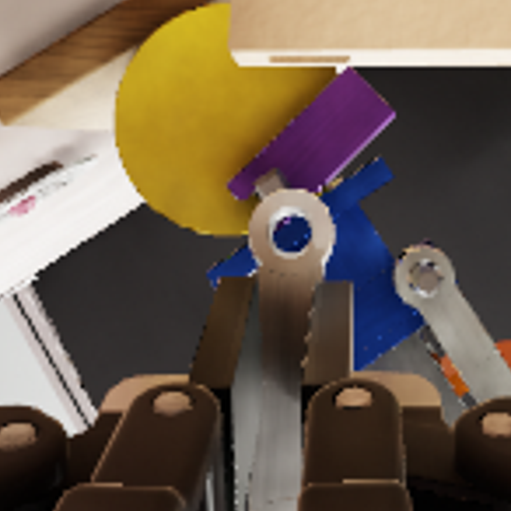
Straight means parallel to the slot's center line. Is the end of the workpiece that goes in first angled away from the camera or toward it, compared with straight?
away
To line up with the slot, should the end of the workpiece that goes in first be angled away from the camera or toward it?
toward
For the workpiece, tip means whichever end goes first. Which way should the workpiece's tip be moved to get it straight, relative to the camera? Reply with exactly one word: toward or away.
toward
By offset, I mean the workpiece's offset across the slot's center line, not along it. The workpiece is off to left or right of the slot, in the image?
Left
